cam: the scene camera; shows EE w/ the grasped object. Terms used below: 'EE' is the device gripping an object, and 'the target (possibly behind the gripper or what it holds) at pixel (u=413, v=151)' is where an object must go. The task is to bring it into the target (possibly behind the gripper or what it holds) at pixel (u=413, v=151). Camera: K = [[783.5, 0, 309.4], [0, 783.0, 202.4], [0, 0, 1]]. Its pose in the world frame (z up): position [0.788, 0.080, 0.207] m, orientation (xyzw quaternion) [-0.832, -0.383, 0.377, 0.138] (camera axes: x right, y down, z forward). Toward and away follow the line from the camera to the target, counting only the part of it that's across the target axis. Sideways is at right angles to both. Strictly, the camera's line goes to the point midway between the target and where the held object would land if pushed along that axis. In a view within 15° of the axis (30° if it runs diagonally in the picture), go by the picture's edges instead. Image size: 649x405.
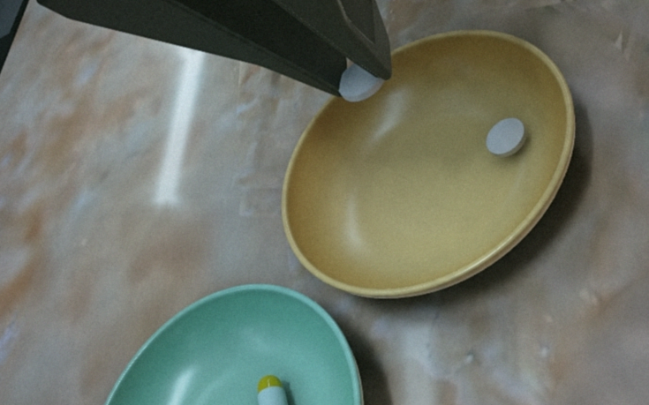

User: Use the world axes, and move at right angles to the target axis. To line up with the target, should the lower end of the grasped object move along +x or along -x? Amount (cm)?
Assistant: -x, 1.40 cm
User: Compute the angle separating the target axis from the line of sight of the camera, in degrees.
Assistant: 45.2°
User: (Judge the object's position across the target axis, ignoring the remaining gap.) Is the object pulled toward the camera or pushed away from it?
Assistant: pulled
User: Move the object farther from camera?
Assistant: Yes
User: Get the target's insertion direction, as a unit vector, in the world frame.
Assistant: [0.00, 0.00, -1.00]
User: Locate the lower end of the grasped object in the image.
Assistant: [365, 85]
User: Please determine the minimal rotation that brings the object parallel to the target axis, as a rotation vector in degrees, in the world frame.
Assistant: [2, 1, 0]
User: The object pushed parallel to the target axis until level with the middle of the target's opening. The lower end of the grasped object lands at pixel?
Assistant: [435, 176]
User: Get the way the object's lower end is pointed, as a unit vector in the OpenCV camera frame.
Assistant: [0.50, 0.55, 0.67]
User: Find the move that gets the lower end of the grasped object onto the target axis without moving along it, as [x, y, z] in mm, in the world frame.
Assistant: [-14.0, 1.0, 0.0]
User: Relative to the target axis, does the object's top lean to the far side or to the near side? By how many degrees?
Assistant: far side, 1.3°
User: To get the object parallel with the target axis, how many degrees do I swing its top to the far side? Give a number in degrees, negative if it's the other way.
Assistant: -1.3
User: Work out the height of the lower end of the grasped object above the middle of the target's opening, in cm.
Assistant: 4.37 cm
